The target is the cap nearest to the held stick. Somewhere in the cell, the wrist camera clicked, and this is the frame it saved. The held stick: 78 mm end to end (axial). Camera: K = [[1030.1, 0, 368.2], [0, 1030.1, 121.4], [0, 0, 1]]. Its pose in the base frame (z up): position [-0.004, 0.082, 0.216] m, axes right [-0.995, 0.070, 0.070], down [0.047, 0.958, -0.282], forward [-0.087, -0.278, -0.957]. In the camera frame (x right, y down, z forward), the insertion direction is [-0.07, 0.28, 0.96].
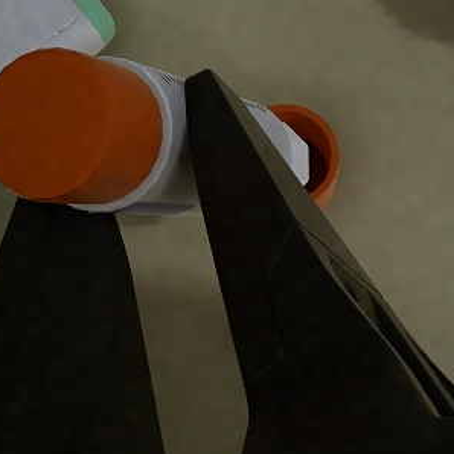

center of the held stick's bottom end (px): [269, 164]
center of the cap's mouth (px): [285, 155]
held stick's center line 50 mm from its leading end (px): [150, 142]
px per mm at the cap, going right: 5.1
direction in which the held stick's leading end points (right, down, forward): [0.25, 0.10, 0.96]
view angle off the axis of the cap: 14.5°
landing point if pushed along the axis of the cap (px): [269, 171]

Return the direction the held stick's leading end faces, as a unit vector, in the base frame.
[-0.33, -0.15, -0.93]

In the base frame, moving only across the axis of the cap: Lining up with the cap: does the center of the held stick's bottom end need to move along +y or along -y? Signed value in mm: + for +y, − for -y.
-3.0

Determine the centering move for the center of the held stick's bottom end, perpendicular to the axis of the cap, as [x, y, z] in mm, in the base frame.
[-3.1, -3.0, 0.0]

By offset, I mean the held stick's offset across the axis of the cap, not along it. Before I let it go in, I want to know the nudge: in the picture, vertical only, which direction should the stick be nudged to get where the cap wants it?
Up

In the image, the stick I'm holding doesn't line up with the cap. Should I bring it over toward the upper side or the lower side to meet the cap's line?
upper

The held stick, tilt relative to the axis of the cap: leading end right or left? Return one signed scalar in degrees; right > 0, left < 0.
18.3

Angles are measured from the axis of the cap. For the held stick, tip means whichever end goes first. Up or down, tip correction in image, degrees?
Down 10.1°

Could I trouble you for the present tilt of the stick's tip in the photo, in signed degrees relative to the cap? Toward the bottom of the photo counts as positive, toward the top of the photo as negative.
-10.1°

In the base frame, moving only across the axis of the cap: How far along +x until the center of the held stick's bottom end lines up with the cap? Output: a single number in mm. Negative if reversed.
-3.1

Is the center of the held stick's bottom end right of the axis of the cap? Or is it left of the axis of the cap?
left

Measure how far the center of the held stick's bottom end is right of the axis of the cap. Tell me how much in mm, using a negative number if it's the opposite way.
-2.9
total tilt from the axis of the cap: 21.1°
